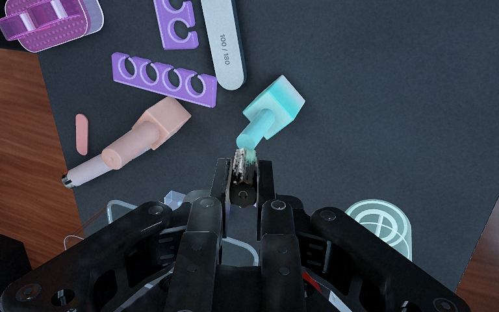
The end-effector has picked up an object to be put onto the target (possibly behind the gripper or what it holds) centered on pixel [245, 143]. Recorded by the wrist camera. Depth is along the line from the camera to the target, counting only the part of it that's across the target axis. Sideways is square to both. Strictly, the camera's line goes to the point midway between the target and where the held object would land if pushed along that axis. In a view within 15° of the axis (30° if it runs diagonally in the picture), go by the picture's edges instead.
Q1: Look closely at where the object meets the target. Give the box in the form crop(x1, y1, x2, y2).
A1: crop(190, 110, 290, 210)
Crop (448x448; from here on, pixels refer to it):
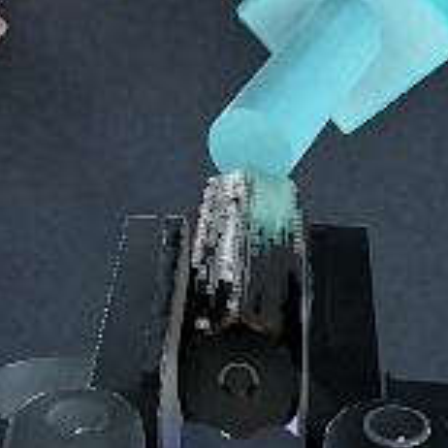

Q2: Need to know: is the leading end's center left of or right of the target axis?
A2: Right
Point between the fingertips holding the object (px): (243, 298)
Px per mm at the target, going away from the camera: 6.3

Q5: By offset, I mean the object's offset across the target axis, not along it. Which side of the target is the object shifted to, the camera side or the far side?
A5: The far side, 3 mm.

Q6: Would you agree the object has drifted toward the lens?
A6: No

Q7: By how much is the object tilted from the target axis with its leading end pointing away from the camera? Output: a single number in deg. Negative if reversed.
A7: 18

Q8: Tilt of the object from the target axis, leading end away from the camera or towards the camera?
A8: Away
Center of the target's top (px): (250, 149)
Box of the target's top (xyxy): [208, 108, 292, 189]
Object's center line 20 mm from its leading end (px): (245, 284)
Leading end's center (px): (249, 221)
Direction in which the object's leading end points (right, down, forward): [0.02, -0.36, 0.93]
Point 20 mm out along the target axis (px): (192, 222)
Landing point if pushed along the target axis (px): (271, 191)
